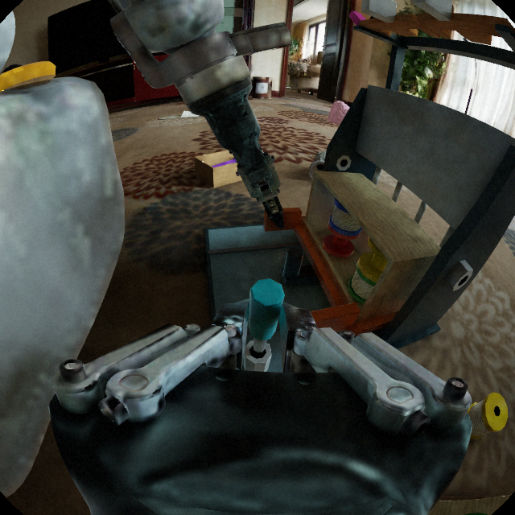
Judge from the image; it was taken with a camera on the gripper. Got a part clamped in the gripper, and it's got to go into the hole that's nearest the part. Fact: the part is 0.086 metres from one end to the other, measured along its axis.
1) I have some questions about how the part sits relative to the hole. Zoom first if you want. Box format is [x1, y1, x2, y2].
[190, 300, 290, 400]
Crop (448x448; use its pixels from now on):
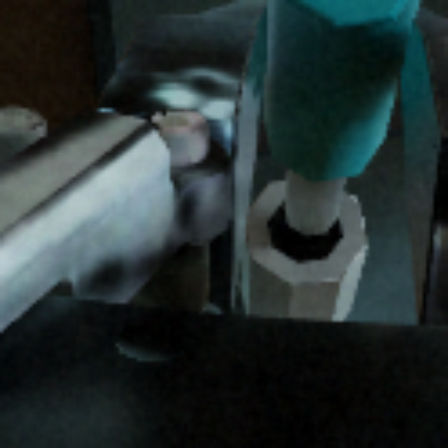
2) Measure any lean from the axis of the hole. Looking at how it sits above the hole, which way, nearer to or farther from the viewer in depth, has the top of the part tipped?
Toward the viewer
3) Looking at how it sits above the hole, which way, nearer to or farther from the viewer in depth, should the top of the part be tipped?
Away from the viewer
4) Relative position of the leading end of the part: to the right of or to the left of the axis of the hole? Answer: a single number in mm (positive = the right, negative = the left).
0.6
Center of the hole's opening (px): x=305, y=229
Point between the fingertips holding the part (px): x=336, y=15
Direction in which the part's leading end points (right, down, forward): [-0.05, 0.68, 0.74]
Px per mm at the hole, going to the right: 5.5
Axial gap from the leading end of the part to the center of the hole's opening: 2.0 mm
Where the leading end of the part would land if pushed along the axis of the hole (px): x=308, y=227
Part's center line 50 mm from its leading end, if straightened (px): x=329, y=75
